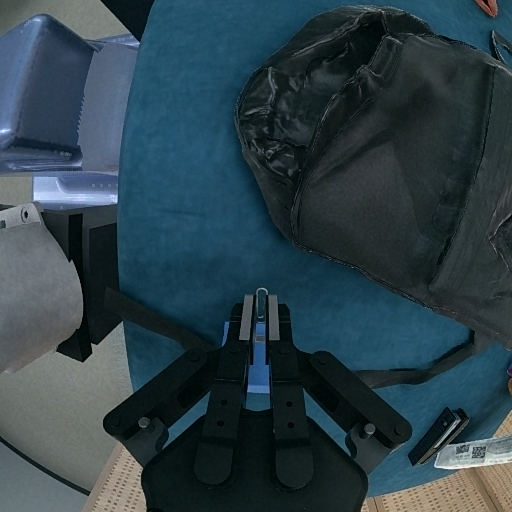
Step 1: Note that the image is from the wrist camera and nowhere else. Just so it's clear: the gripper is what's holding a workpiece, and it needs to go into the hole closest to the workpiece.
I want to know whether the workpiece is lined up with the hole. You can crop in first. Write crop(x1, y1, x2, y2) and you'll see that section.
crop(200, 270, 300, 370)
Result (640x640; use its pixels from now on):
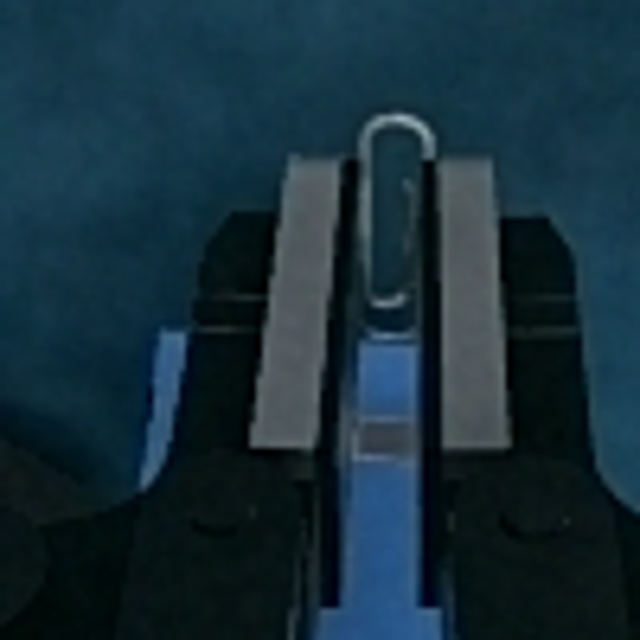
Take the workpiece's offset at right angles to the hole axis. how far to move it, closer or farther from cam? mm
farther, 1.9 mm
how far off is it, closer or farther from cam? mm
closer, 1.9 mm
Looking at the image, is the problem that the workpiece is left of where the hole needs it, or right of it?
It's left of it.
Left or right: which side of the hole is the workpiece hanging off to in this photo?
left
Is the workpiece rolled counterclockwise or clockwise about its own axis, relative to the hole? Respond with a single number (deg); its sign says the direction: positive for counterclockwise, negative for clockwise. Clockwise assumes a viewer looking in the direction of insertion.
1
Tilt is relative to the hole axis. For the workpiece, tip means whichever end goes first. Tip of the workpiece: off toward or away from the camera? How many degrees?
Toward, 14°
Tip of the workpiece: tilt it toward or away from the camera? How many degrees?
Away, 14°
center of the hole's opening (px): (403, 440)
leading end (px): (390, 340)
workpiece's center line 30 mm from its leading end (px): (392, 115)
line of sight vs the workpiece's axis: 43 deg
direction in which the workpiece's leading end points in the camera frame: [0.01, 0.85, 0.52]
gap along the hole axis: 28.1 mm
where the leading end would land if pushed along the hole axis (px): (384, 454)
